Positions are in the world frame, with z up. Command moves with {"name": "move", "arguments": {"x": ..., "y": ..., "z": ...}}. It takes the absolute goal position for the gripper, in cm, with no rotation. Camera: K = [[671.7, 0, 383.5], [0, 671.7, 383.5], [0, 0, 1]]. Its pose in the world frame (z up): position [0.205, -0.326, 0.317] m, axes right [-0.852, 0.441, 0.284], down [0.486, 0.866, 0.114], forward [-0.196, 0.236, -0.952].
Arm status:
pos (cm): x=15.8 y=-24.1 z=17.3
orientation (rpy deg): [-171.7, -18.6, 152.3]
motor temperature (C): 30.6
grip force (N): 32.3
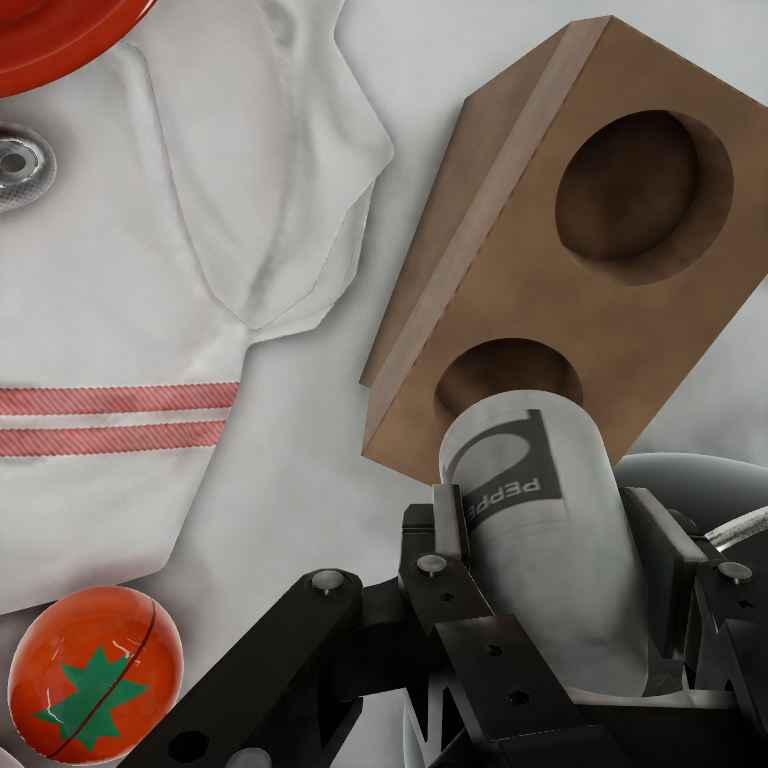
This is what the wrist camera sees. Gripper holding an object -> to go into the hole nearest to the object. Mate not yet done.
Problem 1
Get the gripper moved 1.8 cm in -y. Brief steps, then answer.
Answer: Now at x=15.8 y=-24.1 z=17.3
Move by x=0.0 y=-1.8 z=0.0
x: 15.8 + 0.0 = 15.8
y: -24.1 - 1.8 = -25.9
z: 17.3 + 0.0 = 17.3
=> {"name": "move", "arguments": {"x": 15.8, "y": -25.9, "z": 17.3}}
